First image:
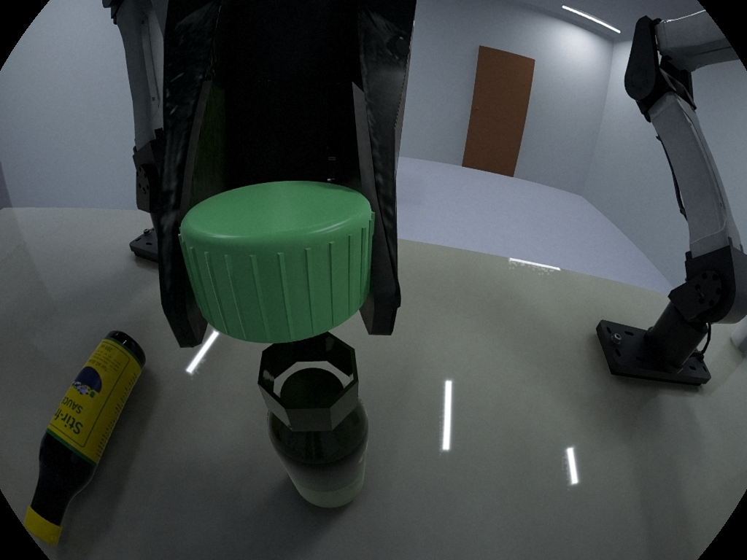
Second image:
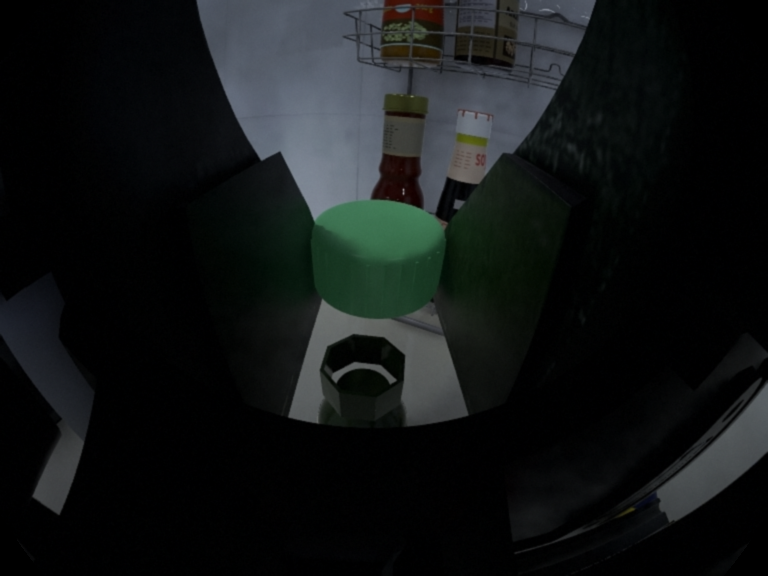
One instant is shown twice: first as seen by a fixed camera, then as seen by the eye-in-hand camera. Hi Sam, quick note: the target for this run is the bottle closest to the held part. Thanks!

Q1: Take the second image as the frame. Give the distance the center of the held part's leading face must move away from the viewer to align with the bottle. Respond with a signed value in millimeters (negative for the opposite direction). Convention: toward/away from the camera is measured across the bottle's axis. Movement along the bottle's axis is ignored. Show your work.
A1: The second image: bottom at [375, 277], bottle at [363, 362]
The first image: bottom at [282, 283], bottle at [307, 366]
Let g be the gap along the axis, d the offset away from the second image's camera, and s the offset to the right in the second image
s ≈ 2.8 mm
In the second image it looks 25.0 mm out along the axis: 0.67 g + 0.74 d - 0.01 s = 25.0
In the first image it looks 17.6 mm out along the axis: 0.61 g - 0.79 d + 0.03 s = 17.6
Solving: g = 33.4 mm, d = 3.6 mm
Answer: -3.6
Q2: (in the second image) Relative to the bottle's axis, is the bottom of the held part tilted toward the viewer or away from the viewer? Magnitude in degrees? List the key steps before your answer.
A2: If it were straight, the held part would be seen about 58° from end-on
It's seen about 54° from end-on
Its back end leans 58 - 54 = 4° toward the viewer, so its bottom points away from the viewer
Answer: 4 degrees away
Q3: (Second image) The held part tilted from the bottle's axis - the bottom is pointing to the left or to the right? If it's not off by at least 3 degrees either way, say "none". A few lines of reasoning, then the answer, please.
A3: Bottom at [375, 277]
10 mm back along its center line: [377, 248]
If it were straight, that would be at [377, 246]
The difference has a component of 0.1 px to the left
At about 3.59 px/mm, that's 0.1 / 3.59 = 0.0 mm
Its back end leans asin(0.0 / 10) = 0° that way
Answer: none
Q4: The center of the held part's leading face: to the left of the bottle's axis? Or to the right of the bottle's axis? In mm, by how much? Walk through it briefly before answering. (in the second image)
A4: Bottom at [375, 277], bottle at [363, 362]
Gap along the axis ≈ 33.3 mm
Pushed straight on, it lands at [371, 355]
Its miss has a component of 7.7 px to the right
Scale that way ≈ 2.8 px/mm
Offset = 7.7 / 2.8 = 2.8 mm
Answer: 2.8 mm right
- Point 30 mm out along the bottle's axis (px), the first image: [296, 285]
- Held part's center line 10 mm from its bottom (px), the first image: [277, 240]
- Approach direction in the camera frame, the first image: [-0.07, 0.81, 0.59]
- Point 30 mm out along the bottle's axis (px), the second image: [365, 292]
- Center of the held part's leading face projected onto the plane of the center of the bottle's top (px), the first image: [299, 376]
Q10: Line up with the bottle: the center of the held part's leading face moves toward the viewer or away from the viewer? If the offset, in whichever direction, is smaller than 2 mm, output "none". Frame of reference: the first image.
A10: Away
